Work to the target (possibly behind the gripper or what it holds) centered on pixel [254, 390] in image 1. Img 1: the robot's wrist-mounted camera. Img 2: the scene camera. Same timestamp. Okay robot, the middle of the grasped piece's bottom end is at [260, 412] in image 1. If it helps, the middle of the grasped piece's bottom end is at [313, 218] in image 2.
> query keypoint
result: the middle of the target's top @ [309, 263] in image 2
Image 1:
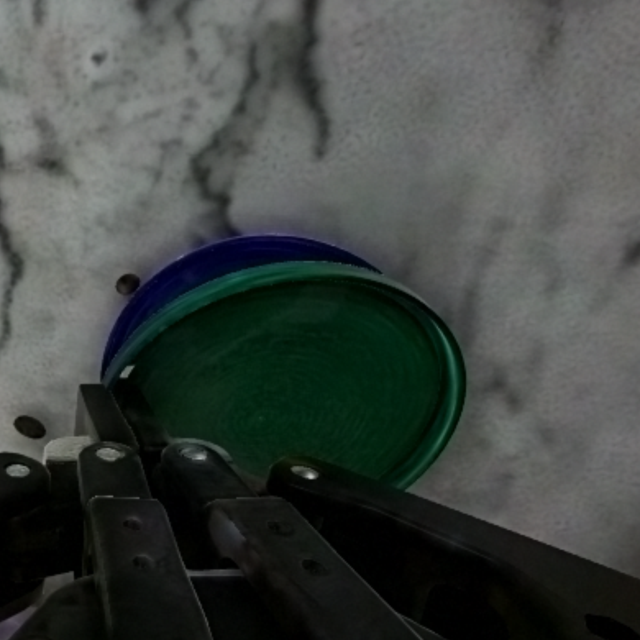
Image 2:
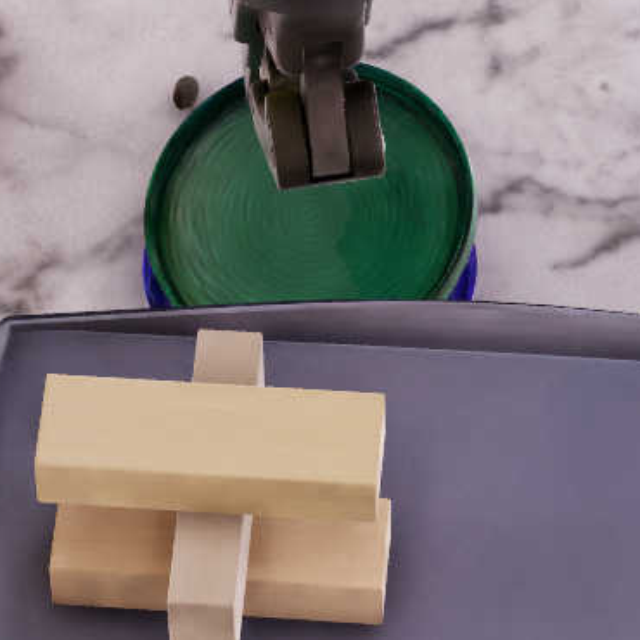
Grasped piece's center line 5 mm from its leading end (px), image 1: [266, 425]
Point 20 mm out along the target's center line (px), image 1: [259, 418]
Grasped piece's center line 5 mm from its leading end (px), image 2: [309, 211]
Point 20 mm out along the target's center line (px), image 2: [308, 217]
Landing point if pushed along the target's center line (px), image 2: [314, 263]
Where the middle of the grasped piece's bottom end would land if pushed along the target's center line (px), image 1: [255, 386]
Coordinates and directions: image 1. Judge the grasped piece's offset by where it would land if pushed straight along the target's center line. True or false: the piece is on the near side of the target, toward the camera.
True
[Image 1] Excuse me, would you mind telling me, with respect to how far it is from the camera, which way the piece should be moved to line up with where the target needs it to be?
Farther from the camera
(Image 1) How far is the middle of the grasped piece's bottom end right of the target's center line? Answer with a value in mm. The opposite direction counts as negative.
+0.5
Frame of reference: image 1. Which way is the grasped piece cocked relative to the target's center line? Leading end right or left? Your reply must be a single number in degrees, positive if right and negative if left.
-7
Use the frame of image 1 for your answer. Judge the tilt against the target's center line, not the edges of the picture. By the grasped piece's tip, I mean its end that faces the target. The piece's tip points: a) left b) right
a
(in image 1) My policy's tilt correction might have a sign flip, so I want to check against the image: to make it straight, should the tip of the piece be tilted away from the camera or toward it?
The tip should be tilted away from the camera.
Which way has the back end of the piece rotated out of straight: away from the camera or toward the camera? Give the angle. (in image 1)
Away from the camera, 18°
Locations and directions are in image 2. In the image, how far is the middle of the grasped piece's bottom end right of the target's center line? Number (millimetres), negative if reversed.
+1.3
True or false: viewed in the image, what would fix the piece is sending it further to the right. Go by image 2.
False
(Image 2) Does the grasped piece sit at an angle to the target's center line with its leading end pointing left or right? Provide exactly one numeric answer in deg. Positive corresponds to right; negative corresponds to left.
+13
